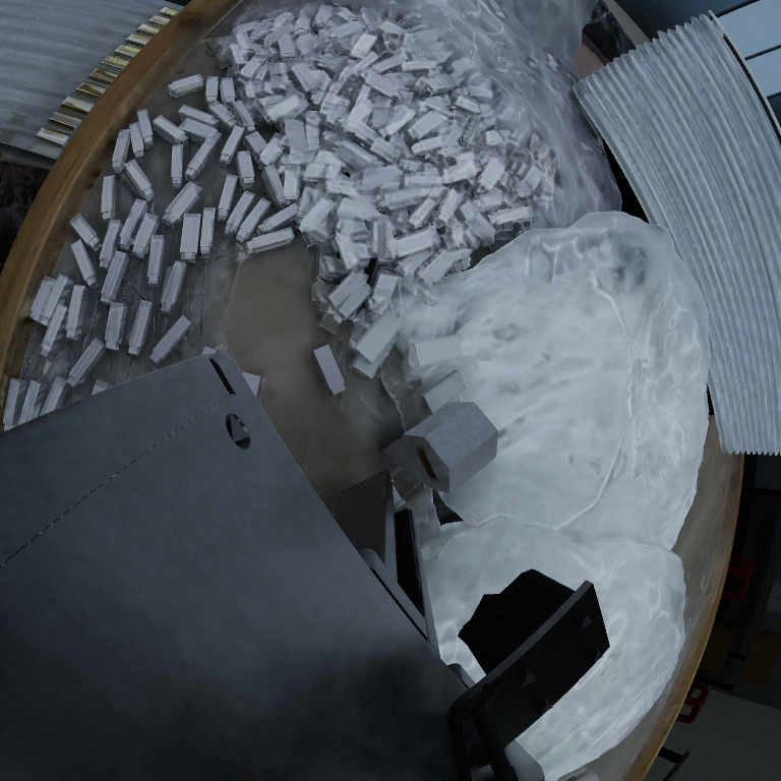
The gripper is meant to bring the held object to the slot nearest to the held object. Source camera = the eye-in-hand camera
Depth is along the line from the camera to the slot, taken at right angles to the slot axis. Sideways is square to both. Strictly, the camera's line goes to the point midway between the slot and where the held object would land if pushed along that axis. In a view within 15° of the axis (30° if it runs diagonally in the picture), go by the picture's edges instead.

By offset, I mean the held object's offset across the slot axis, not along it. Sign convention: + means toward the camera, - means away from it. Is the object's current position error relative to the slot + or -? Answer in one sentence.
The error is -.

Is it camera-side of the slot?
No.

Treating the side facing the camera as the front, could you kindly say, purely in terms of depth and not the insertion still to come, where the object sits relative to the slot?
Behind it

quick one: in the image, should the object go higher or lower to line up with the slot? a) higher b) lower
a

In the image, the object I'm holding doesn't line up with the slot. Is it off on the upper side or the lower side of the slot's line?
lower

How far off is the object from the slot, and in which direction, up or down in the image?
1.9 mm down

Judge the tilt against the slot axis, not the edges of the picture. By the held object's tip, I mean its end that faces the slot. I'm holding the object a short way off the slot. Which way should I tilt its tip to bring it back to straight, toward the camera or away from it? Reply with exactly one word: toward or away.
away

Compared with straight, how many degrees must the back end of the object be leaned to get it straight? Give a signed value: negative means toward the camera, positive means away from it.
-4°
